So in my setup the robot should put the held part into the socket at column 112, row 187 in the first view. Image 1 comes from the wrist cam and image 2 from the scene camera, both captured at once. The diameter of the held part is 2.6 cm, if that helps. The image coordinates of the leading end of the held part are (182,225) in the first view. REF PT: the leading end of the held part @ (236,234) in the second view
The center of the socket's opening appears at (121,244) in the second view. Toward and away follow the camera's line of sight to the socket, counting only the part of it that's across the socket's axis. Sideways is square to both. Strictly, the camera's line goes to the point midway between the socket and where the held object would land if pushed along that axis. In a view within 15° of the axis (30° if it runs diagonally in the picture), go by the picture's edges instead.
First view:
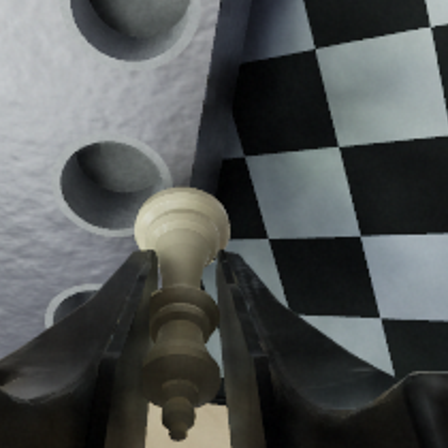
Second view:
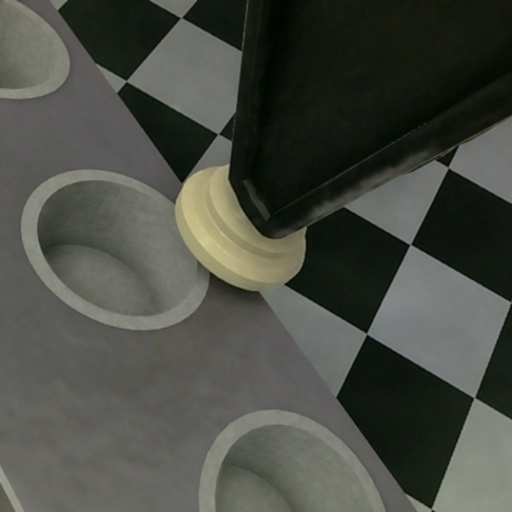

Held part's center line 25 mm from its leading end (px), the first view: (181,290)
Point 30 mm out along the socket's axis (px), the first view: (91,258)

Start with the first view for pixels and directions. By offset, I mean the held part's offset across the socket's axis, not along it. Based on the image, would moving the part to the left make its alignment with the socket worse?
No

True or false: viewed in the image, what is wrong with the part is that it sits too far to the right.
True
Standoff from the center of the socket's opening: 4 mm
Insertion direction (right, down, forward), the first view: [0.04, -0.42, 0.91]
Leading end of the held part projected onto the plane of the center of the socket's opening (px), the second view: (225,246)
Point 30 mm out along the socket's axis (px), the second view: (199,109)

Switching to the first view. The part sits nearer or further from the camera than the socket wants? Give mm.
Further, 6 mm.

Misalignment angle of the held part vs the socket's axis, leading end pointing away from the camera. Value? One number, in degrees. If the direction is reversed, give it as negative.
-1
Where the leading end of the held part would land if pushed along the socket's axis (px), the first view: (183,216)

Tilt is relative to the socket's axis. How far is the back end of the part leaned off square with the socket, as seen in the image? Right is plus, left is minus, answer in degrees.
2°

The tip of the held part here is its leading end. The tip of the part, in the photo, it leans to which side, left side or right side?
left
